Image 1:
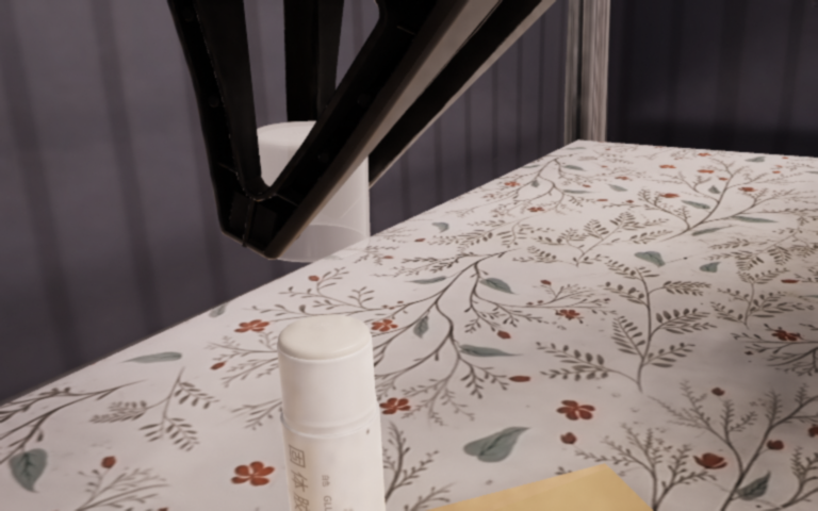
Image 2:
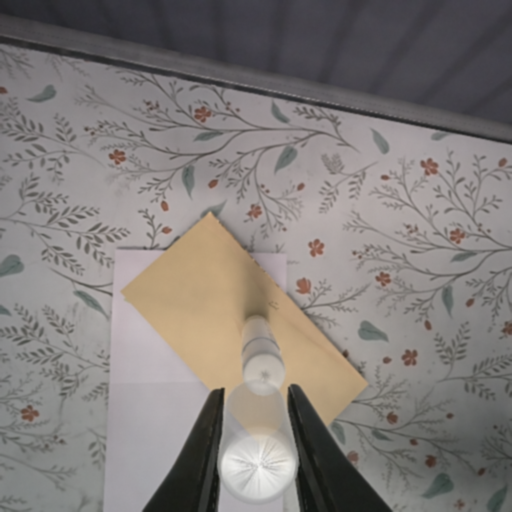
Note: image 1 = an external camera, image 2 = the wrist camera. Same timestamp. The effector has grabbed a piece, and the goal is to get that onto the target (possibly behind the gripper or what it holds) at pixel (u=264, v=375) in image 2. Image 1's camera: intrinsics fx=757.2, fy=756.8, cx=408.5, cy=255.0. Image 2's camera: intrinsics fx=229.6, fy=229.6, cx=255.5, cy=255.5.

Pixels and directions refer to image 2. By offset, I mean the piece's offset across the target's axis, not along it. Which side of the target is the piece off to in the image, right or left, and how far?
Left, 6.2 mm
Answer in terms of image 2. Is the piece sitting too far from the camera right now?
Yes
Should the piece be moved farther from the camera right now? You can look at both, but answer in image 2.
No
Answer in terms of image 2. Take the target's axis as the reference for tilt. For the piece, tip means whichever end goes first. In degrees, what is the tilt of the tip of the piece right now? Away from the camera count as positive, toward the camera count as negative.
-3°
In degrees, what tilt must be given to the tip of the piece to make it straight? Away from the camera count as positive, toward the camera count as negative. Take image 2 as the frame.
+3°
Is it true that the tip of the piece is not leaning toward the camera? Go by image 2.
No
